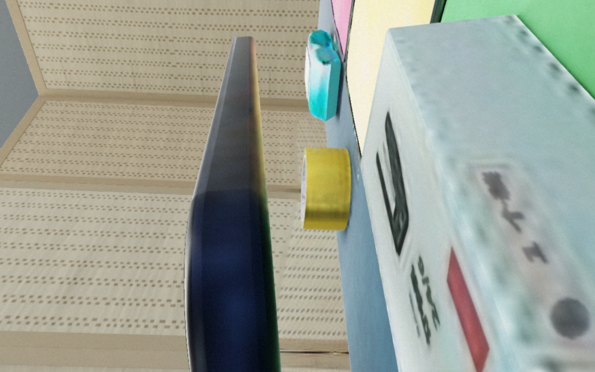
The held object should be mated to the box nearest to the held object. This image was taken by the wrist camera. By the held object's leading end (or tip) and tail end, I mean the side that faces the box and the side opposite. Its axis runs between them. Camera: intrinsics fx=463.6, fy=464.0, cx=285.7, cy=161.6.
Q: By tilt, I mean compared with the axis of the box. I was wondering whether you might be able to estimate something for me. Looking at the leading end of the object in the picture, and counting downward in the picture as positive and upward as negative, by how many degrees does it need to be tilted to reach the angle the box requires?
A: +7°
